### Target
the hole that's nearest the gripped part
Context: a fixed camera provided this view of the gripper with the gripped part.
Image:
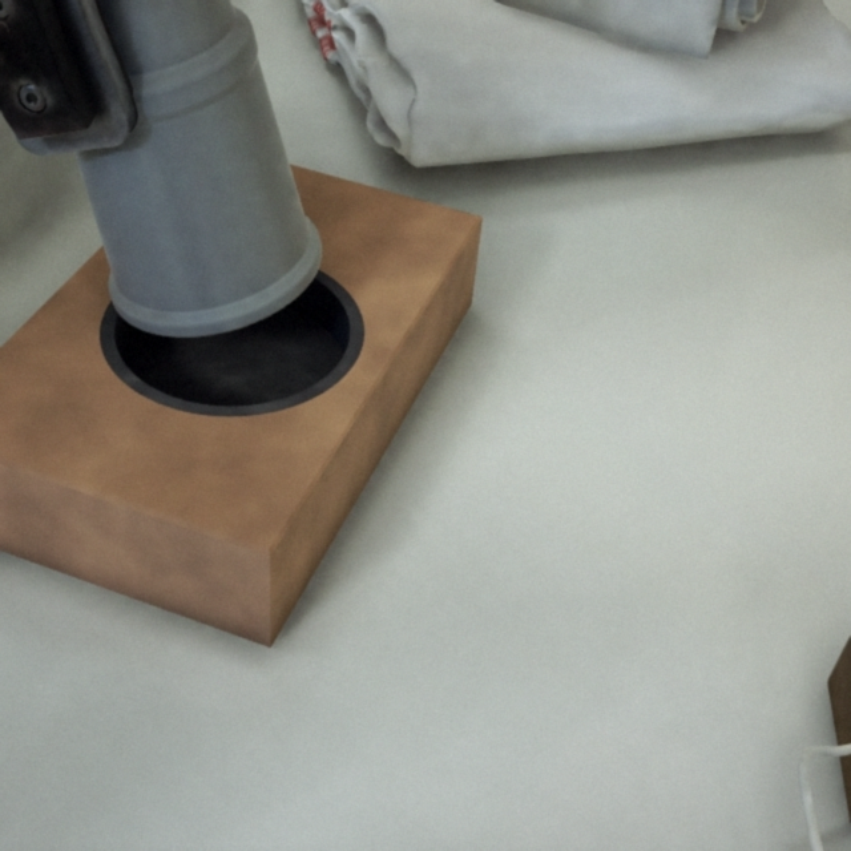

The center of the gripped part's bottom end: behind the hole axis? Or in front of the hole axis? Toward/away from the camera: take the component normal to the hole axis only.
Behind
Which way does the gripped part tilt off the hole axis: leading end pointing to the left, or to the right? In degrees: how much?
13° right
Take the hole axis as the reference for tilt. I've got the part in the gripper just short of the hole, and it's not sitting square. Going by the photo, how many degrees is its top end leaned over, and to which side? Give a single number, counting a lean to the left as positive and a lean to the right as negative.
13°
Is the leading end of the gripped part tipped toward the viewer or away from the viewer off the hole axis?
Toward
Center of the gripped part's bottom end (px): (218, 272)
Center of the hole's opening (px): (233, 327)
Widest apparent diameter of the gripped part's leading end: 216 px
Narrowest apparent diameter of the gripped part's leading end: 116 px
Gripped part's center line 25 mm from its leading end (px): (186, 169)
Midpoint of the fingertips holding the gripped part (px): (121, 91)
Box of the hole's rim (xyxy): [114, 258, 349, 406]
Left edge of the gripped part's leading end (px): (112, 294)
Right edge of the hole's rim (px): (350, 324)
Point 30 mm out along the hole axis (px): (230, 205)
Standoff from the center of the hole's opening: 0.61 cm
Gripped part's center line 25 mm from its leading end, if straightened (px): (214, 170)
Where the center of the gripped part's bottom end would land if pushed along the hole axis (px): (219, 295)
